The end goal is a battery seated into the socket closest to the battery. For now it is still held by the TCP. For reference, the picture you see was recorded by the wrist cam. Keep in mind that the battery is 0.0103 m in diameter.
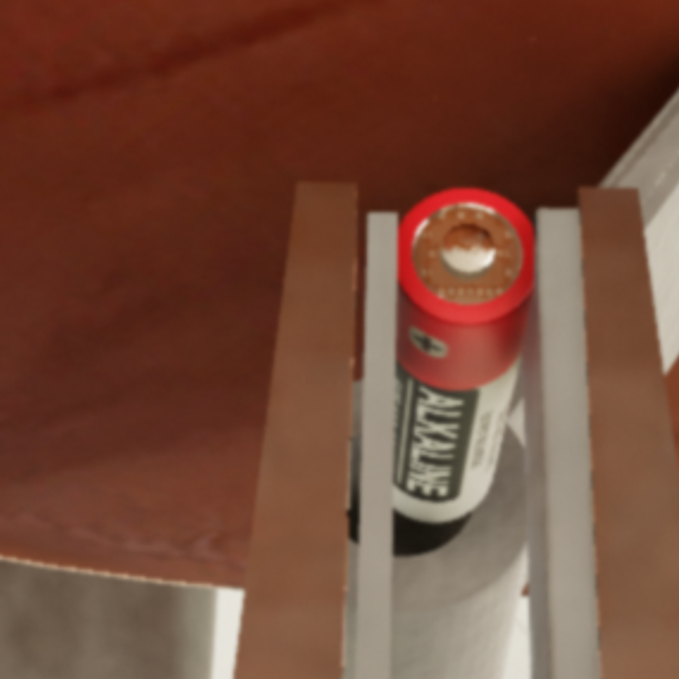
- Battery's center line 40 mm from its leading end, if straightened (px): (473, 168)
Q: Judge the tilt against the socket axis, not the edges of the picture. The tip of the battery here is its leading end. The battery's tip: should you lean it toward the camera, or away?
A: toward
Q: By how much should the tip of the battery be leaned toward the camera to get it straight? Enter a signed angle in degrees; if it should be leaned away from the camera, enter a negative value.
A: 12.6°
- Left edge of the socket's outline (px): (325, 480)
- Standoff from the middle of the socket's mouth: 0.40 cm
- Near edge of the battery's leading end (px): (426, 524)
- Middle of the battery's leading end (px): (433, 466)
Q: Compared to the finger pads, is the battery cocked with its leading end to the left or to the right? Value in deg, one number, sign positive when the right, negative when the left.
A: -1.0
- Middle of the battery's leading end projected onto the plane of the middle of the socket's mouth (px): (430, 491)
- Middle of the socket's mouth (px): (400, 489)
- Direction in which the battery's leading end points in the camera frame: [-0.10, 0.49, 0.87]
